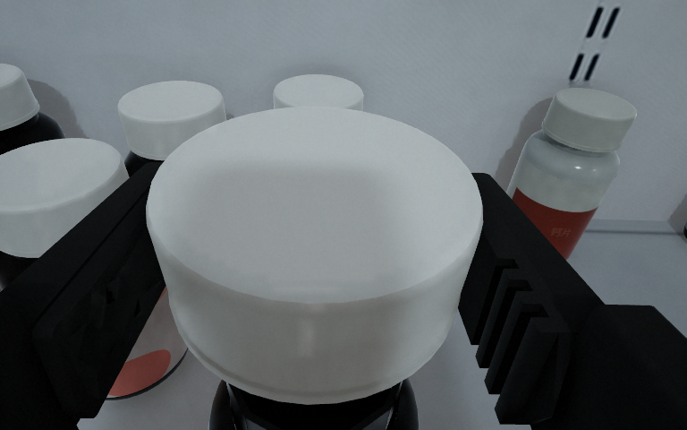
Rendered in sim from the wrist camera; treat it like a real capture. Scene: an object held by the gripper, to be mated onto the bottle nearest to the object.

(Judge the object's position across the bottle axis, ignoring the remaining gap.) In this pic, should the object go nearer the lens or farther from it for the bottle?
Farther
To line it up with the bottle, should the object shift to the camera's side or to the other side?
the other side
